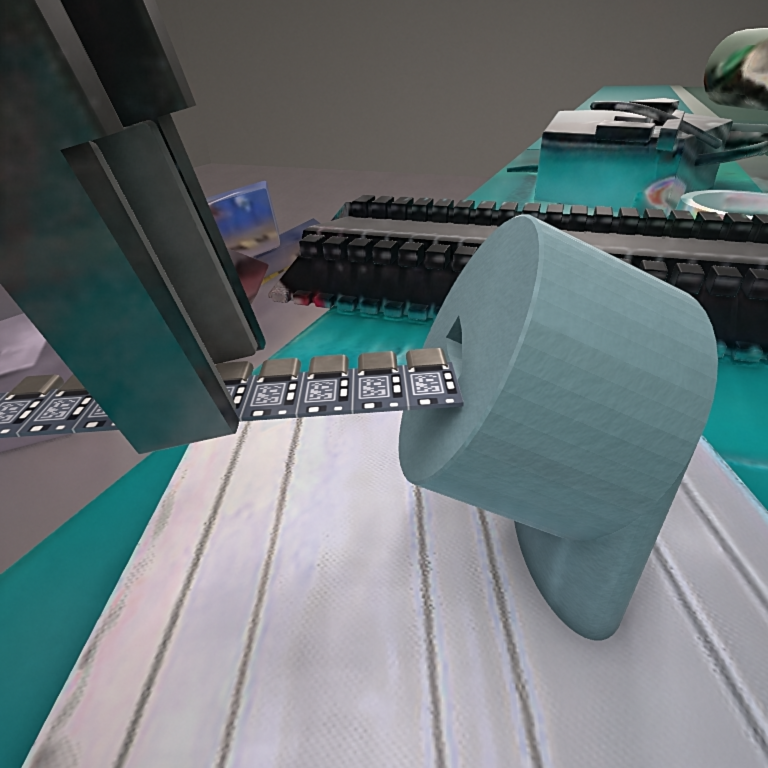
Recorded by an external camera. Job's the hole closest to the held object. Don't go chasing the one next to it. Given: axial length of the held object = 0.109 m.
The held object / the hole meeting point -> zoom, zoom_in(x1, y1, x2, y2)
zoom_in(110, 90, 560, 540)
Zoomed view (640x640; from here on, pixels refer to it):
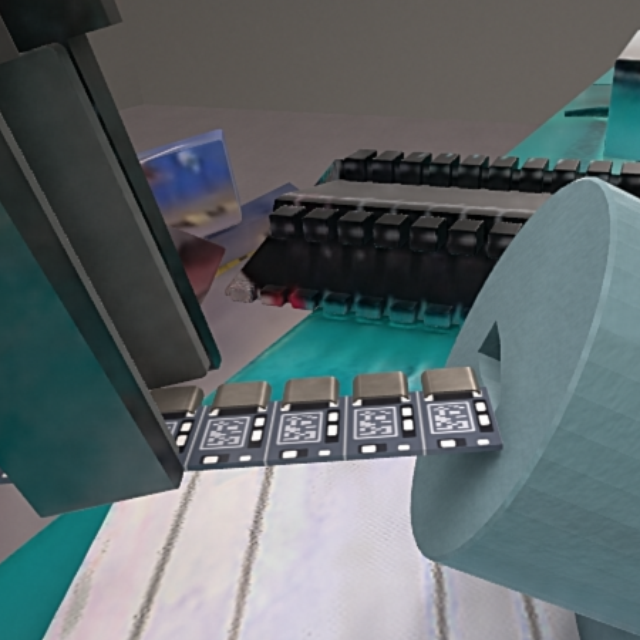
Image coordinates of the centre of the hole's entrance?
(491, 368)
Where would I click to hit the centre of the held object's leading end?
(492, 407)
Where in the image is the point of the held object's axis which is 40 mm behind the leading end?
(222, 428)
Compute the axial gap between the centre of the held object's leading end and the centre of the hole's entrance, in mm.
1.1 mm
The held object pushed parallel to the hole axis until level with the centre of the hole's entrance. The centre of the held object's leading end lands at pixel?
(498, 410)
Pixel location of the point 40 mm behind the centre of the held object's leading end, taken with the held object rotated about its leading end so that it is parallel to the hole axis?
(234, 301)
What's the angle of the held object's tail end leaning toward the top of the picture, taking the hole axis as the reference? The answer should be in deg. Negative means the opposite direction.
-27
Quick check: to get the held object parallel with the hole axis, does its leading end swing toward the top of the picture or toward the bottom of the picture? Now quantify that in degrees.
down, 27°
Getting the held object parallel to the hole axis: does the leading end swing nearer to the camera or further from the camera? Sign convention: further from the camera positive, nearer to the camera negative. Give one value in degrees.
7
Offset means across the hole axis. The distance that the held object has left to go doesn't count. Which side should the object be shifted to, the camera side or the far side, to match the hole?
The far side, 11.8 mm.
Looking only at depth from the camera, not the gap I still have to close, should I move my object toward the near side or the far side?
Toward the far side.
